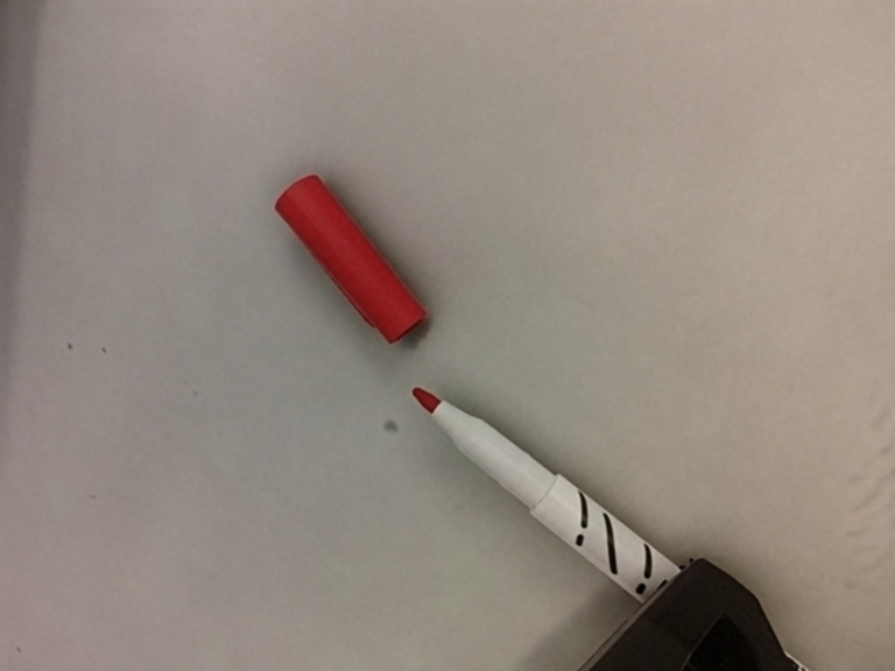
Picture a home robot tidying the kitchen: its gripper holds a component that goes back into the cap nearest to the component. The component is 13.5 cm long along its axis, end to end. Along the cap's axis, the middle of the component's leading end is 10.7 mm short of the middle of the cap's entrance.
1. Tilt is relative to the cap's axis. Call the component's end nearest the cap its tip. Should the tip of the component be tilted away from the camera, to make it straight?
No
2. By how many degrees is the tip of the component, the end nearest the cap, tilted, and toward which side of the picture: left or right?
12° to the left
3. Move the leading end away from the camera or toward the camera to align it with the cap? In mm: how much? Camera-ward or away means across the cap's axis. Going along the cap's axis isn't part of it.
Unclear from this view: somewhere between 11.0 mm toward and 8.0 mm away. I'd look again from closer, or from another side.
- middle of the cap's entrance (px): [409, 329]
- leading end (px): [413, 389]
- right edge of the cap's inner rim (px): [425, 316]
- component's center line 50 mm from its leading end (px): [601, 538]
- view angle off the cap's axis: 87°
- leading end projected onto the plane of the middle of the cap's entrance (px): [381, 351]
